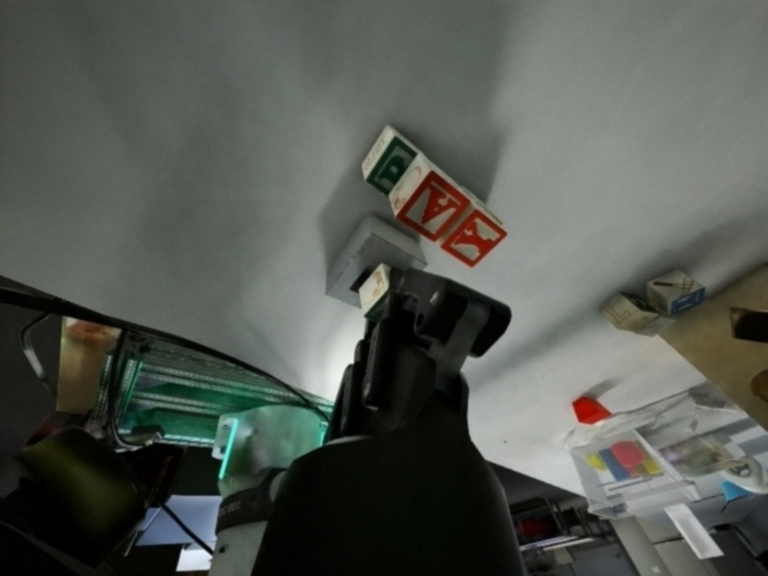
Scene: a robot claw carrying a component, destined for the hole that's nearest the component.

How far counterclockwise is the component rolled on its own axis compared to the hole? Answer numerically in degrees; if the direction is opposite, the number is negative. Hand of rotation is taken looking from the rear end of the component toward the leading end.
-3

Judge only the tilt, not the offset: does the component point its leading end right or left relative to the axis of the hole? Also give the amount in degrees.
4 degrees left

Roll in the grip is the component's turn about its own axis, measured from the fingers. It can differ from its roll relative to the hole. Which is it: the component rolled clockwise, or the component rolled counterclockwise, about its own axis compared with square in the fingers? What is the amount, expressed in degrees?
11 degrees clockwise

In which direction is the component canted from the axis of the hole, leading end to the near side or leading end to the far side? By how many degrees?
2 degrees to the far side

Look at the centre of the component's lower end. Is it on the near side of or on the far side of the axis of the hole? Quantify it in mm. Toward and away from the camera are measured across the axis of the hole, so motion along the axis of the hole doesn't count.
1 mm to the near side

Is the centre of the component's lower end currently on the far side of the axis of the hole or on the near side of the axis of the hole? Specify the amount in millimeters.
1 mm to the near side

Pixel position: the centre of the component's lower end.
(384, 284)

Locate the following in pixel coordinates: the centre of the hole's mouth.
(376, 283)

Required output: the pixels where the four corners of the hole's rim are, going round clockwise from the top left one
(371, 260), (405, 278), (381, 303), (348, 289)

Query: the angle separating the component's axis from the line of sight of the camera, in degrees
39

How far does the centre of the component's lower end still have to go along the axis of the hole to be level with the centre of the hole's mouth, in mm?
3 mm

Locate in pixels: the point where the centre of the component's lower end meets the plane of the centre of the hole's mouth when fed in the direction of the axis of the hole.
(384, 281)
